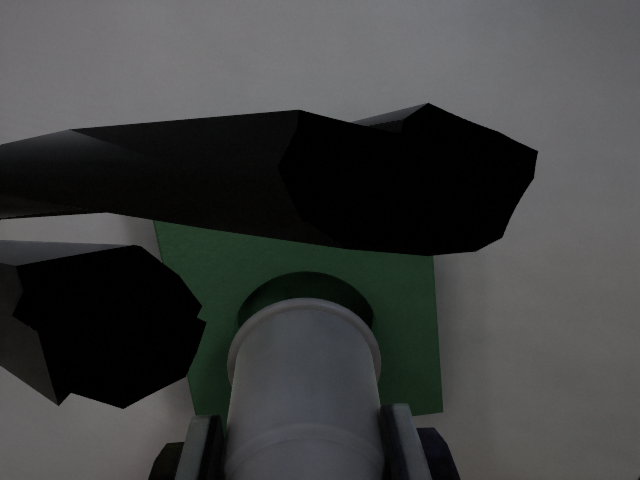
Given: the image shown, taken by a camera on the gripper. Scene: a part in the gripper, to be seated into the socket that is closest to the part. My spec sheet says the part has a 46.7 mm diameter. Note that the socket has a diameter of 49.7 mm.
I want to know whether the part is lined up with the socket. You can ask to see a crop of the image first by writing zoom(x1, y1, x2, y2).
zoom(90, 100, 470, 480)
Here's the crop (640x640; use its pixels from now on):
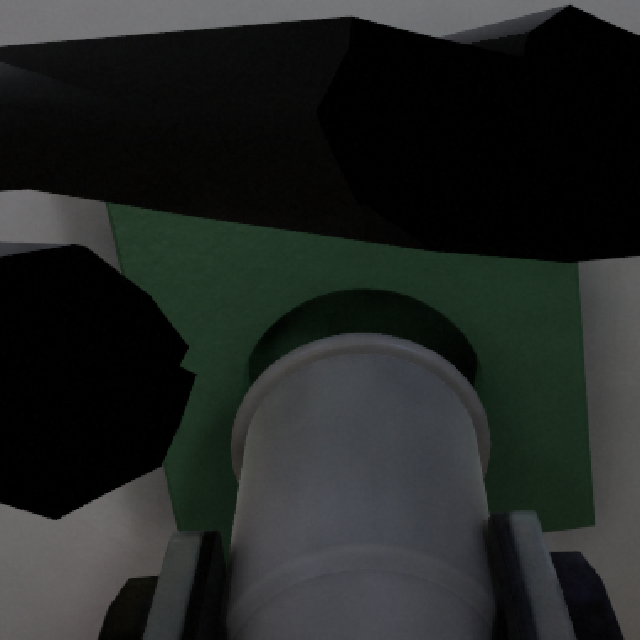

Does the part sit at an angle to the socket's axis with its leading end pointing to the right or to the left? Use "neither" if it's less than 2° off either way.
neither

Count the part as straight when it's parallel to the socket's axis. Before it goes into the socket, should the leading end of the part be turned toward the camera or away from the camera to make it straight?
away

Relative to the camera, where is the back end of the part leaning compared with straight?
Away from the camera

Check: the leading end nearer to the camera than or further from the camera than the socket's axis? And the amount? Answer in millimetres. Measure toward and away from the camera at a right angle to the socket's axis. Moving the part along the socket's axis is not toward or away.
Nearer, 0.5 mm

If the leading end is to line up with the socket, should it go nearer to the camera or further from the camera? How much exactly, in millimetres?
Further, 0.5 mm

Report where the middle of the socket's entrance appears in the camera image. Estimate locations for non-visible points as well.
(363, 405)

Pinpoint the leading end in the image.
(361, 442)

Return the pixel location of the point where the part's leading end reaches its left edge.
(234, 444)

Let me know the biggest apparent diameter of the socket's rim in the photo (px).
248 px

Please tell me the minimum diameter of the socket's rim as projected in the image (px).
224 px

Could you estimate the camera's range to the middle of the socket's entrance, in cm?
17.9 cm

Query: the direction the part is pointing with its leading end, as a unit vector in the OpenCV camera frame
[-0.03, -0.36, 0.93]

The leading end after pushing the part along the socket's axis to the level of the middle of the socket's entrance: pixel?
(361, 403)

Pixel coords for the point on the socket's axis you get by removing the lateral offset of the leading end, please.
(363, 444)

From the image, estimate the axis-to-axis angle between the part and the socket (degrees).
5°
